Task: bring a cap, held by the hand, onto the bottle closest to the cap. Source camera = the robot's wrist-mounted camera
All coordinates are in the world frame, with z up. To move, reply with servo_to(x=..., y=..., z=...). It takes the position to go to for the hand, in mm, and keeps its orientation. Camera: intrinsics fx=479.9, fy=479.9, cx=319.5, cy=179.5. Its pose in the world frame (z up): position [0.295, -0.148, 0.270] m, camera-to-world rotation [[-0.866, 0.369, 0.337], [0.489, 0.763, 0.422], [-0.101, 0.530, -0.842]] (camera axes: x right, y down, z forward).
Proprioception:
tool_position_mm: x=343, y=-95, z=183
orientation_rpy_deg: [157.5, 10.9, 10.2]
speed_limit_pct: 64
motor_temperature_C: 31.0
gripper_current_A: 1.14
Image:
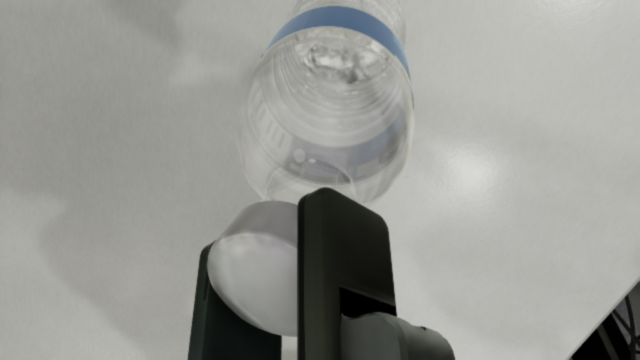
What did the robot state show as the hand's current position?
x=343, y=-95, z=183

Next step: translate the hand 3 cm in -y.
servo_to(x=343, y=-125, z=183)

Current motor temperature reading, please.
31.0 C

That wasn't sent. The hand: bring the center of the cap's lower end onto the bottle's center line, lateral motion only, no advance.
servo_to(x=342, y=-93, z=183)
